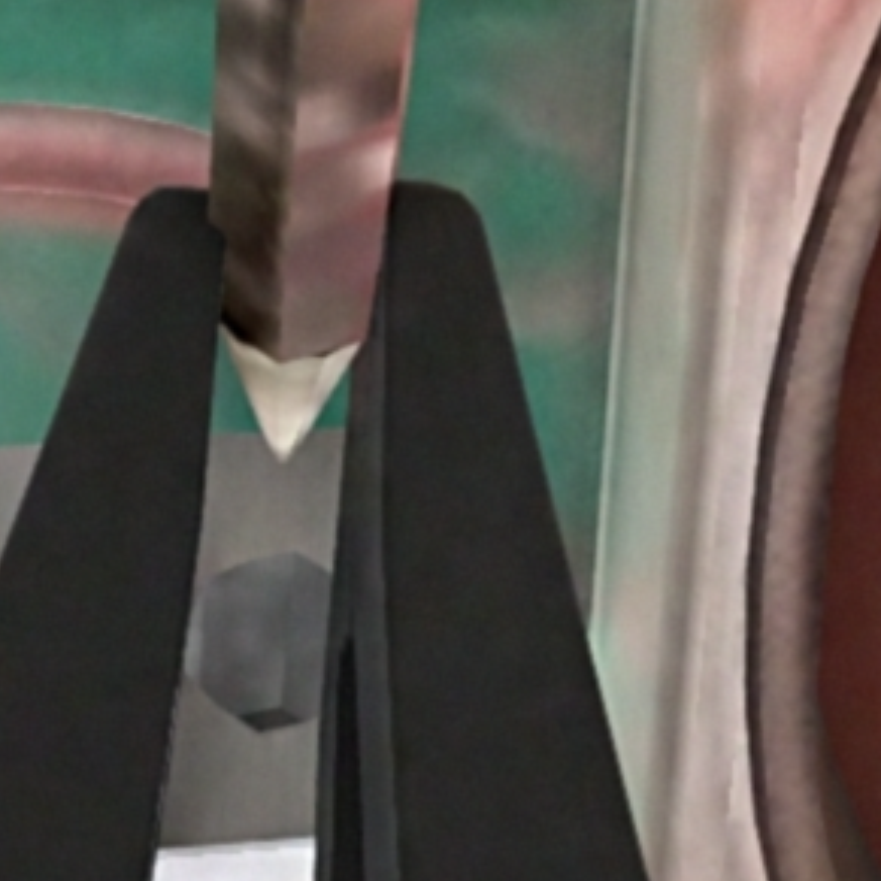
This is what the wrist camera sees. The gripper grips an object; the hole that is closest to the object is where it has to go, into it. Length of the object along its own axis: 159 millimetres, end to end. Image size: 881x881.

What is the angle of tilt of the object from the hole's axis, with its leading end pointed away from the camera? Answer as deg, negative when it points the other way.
-7
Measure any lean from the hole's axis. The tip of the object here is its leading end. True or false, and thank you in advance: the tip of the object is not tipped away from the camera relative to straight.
True
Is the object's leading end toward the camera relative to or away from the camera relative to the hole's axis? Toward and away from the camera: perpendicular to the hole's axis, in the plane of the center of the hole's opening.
away
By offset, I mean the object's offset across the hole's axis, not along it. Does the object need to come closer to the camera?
Yes.
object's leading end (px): (282, 454)
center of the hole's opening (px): (277, 640)
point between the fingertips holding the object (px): (294, 248)
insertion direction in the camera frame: [-0.11, 0.55, 0.83]
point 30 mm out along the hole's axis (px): (307, 327)
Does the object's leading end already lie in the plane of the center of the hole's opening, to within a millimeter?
no
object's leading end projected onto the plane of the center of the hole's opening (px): (271, 589)
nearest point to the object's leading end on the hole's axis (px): (290, 509)
